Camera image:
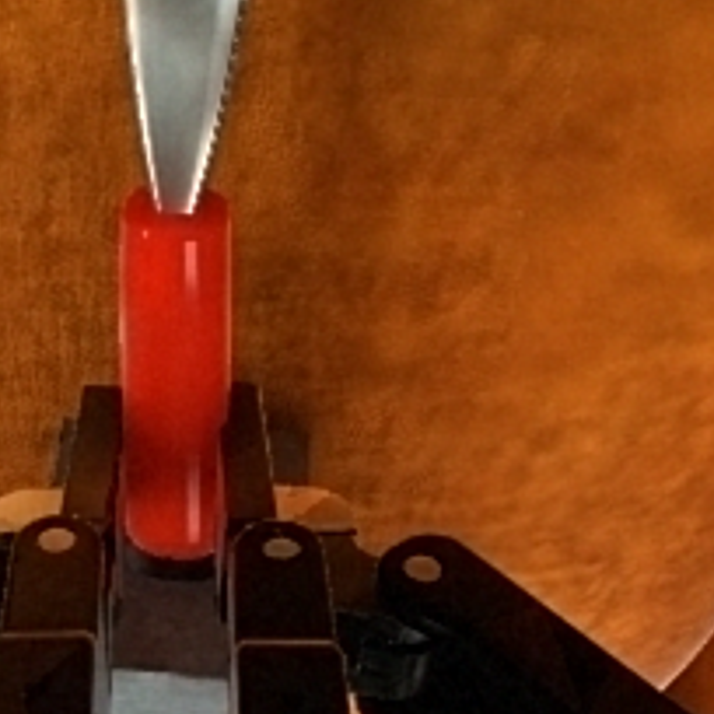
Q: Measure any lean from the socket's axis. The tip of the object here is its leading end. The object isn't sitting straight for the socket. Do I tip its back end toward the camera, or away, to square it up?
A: Toward
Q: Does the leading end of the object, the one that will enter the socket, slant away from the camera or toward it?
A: toward
